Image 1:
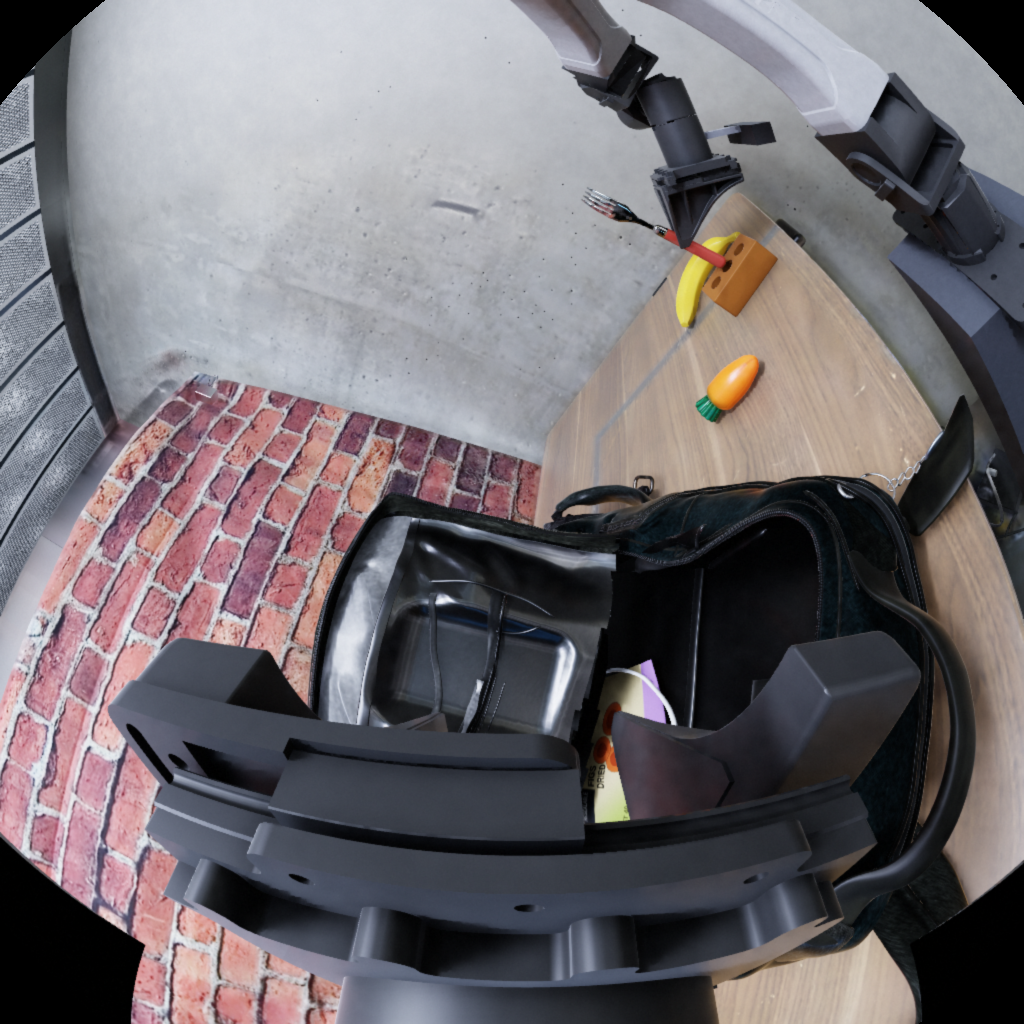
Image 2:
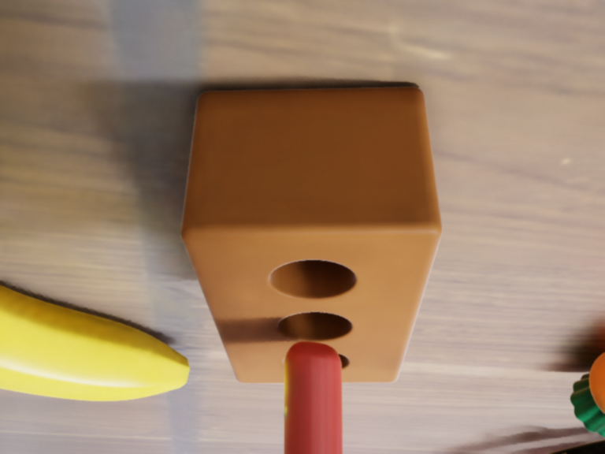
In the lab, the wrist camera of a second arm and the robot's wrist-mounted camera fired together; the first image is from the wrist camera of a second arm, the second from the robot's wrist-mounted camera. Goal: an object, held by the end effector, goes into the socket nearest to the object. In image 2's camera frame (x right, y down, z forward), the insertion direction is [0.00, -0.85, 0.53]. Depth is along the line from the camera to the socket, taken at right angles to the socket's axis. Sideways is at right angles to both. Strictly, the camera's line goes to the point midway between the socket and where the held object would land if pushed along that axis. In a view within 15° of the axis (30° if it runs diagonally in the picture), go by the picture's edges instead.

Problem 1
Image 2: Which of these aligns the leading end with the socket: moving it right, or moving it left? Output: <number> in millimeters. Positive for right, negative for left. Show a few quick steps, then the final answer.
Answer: Leading end at (312, 343), socket at (314, 327)
Gap along the axis ≈ 4.5 mm
Pushed straight in, it lands at (312, 327)
Its miss has a component of 1.8 px left
Scale that way ≈ 3.7 px/mm
Offset = 1.8 / 3.7 = 0.5 mm
Answer: 0.5

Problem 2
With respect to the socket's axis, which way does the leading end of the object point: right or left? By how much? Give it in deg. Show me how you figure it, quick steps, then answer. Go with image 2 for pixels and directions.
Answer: Leading end at (312, 343)
20 mm back along its center line: (306, 421)
If it were straight, that would be at (313, 419)
The difference has a component of 6.4 px left
At about 3.99 px/mm, that's 6.4 / 3.99 = 1.6 mm
Its rear end leans asin(1.6 / 20) = 5° that way, so its leading end points right
Answer: right, 5°

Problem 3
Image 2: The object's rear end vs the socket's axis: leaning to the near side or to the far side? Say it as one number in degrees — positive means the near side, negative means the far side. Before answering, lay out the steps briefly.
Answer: If it were straight, the object would be seen about 69° from end-on
It's seen about 74° from end-on
Its rear end leans 74 - 69 = 5° to the far side, so its leading end points to the near side
Answer: -5
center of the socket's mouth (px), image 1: (727, 266)
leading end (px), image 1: (724, 264)
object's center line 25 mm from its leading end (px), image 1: (708, 254)
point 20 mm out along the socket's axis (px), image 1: (715, 257)
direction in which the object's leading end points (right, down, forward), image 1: [0.93, 0.34, 0.13]
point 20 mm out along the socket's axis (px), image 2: (315, 401)
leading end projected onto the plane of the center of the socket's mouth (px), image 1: (727, 266)
